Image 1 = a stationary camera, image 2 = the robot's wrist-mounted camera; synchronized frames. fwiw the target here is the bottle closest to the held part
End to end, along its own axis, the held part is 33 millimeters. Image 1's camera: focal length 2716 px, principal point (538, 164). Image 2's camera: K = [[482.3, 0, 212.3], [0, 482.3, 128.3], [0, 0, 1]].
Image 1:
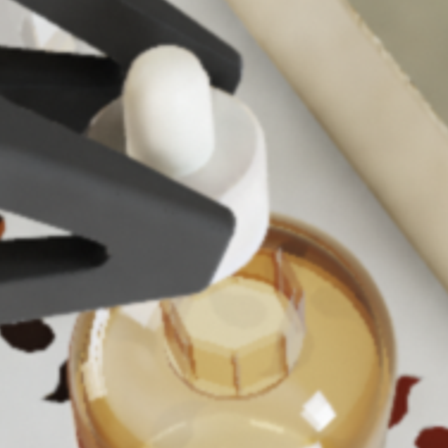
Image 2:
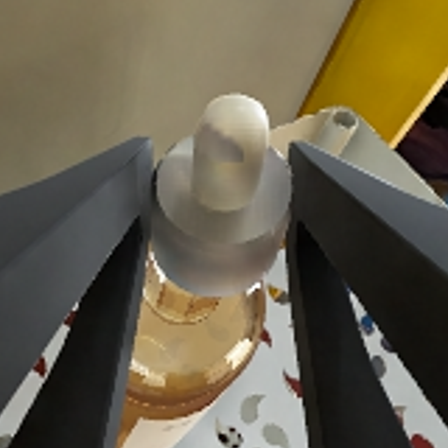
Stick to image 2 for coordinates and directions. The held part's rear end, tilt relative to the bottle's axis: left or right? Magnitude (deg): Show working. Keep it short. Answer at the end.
Lower end at (215, 233)
30 mm back along its center line: (219, 131)
If it were straight, that would be at (260, 127)
The difference has a component of 36.0 px left
At about 7.1 px/mm, that's 36.0 / 7.1 = 5.1 mm
Its rear end leans asin(5.1 / 30) = 10° that way, so its lower end points right
Final answer: 10° left
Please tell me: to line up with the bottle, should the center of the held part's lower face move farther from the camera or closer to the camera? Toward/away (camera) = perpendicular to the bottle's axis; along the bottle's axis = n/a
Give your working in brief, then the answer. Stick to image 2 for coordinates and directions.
Image 2: lower end at (215, 233), bottle at (194, 256)
Image 1: lower end at (177, 219), bottle at (232, 294)
Let g be the gap along the axis, d the offset away from image 2's camera, and s the offset to the right in image 2
s ≈ 2.1 mm
In image 2 it looks 5.4 mm out along the axis: 0.48 g + 0.88 d - 0.02 s = 5.4
In image 1 it looks 10.6 mm out along the axis: 0.45 g - 0.36 d - 0.82 s = 10.6
Solving: g = 22.5 mm, d = -6.1 mm
Final answer: Farther
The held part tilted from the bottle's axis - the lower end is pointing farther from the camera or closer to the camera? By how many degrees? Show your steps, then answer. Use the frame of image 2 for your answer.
Lower end at (215, 233)
30 mm back along its center line: (219, 131)
If it were straight, that would be at (260, 127)
The difference has a component of 16.4 px closer to the camera
At about 5.05 px/mm, that's 16.4 / 5.05 = 3.2 mm
Its rear end leans asin(3.2 / 30) = 6° that way, so its lower end points farther from the camera
Final answer: 6° farther
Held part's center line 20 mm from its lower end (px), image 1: (161, 119)
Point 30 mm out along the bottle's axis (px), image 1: (223, 191)
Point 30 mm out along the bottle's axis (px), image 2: (224, 181)
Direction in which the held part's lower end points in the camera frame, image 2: [-0.02, 0.64, 0.77]
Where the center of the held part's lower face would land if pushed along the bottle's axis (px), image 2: (193, 283)
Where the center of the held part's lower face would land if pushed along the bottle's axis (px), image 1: (185, 295)
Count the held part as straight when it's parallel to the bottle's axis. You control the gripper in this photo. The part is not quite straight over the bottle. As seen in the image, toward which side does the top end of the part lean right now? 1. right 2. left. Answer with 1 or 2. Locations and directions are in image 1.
2
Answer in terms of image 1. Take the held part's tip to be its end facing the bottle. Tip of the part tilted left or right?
Right
